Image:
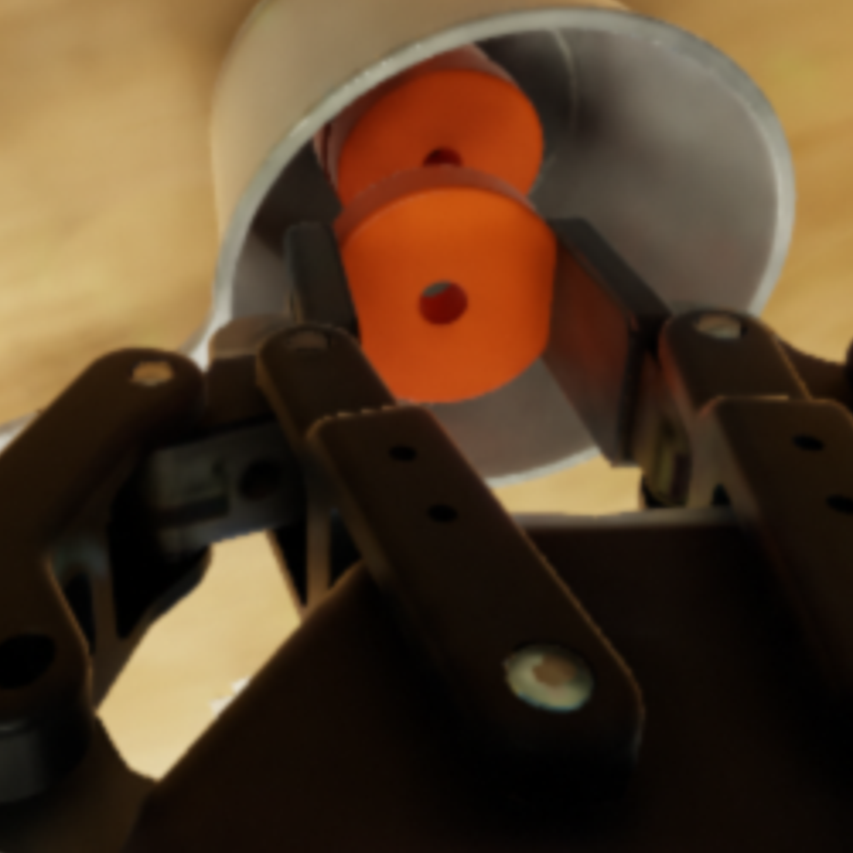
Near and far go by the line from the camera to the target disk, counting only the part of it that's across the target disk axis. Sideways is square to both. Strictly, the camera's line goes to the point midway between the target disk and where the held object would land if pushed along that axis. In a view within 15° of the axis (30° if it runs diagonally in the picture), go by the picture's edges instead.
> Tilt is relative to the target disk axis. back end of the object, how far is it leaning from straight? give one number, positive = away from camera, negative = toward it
-11°

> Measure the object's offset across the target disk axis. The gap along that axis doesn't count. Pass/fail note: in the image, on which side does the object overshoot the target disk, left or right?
Left

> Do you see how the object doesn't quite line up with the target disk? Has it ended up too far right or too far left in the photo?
It's ended up too far left.
